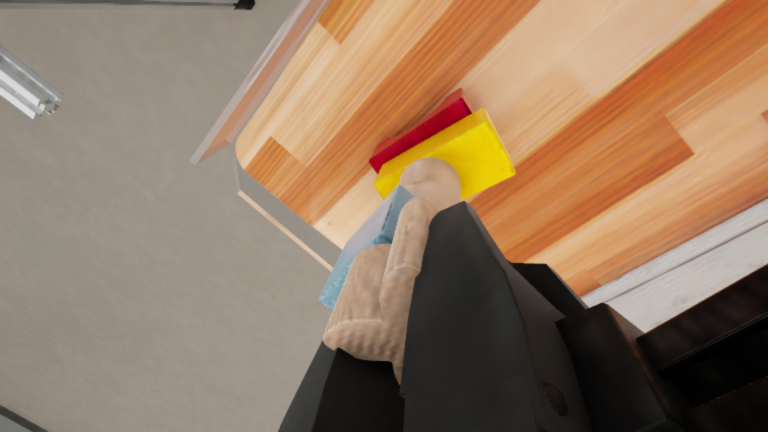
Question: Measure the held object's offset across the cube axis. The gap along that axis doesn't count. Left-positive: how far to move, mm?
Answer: 5.5 mm
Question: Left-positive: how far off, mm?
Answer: -5.5 mm
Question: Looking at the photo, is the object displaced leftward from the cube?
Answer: No
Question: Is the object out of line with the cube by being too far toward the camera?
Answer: Yes
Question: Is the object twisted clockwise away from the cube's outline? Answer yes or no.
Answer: No
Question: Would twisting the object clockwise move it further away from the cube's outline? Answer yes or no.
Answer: No
